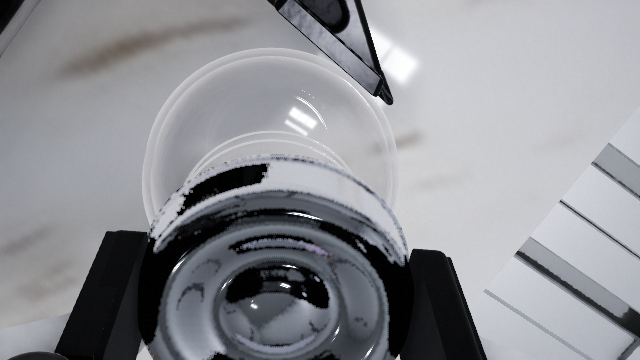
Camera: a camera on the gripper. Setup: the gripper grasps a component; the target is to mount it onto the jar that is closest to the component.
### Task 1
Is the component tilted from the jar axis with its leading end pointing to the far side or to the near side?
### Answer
near side
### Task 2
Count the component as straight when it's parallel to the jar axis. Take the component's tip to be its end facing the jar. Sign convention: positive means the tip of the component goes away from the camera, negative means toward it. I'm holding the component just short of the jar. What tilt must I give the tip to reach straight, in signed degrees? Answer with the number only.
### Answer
7
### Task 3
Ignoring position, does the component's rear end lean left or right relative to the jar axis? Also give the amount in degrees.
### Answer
0 degrees
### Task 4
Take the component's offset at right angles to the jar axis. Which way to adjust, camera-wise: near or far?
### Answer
Far.
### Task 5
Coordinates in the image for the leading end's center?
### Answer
x=276, y=273
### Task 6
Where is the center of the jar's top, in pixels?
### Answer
x=272, y=243
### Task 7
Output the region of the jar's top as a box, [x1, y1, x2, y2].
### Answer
[174, 151, 368, 327]
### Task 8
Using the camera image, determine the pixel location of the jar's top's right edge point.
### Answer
x=370, y=243
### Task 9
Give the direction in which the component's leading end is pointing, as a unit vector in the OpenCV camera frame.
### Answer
[-0.05, -0.45, 0.89]
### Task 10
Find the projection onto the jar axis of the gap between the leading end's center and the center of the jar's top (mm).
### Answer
31.6
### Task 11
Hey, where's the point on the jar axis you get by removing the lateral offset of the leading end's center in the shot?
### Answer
x=271, y=308
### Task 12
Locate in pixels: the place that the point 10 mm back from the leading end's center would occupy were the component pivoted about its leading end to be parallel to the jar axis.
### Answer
x=276, y=297
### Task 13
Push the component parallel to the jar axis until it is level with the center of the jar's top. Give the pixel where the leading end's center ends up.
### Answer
x=276, y=213
